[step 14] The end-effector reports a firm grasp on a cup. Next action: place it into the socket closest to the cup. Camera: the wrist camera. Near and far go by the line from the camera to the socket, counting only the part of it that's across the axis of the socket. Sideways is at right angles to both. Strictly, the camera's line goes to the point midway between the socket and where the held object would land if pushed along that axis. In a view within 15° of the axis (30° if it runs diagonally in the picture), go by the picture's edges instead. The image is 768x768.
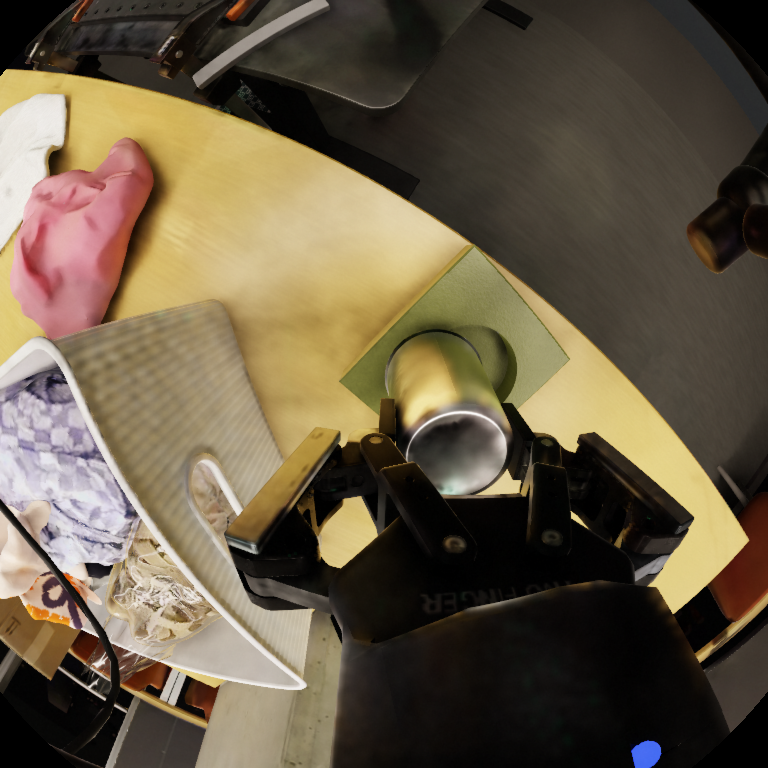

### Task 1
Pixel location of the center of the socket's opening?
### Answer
x=470, y=374
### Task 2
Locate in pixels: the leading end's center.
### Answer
x=434, y=377
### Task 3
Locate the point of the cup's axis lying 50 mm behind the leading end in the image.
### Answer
x=445, y=412
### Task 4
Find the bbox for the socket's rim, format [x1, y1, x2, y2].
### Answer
[420, 324, 516, 418]
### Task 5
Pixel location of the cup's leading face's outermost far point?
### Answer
x=453, y=416
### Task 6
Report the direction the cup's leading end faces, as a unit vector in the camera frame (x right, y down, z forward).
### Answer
[0.03, -0.38, 0.92]
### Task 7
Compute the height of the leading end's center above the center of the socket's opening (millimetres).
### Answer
13 mm
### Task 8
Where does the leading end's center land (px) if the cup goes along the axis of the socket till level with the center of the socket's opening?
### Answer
x=432, y=370
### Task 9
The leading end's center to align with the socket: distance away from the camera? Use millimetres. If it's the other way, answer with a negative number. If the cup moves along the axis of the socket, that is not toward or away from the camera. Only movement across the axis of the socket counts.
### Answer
14
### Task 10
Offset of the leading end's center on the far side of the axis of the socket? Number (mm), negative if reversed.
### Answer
-14
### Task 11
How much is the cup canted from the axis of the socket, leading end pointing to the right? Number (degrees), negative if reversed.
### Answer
1
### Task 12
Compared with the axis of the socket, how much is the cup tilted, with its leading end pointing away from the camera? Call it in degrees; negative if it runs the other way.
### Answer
-1
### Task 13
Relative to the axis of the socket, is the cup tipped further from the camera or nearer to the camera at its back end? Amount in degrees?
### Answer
Further, 1 deg
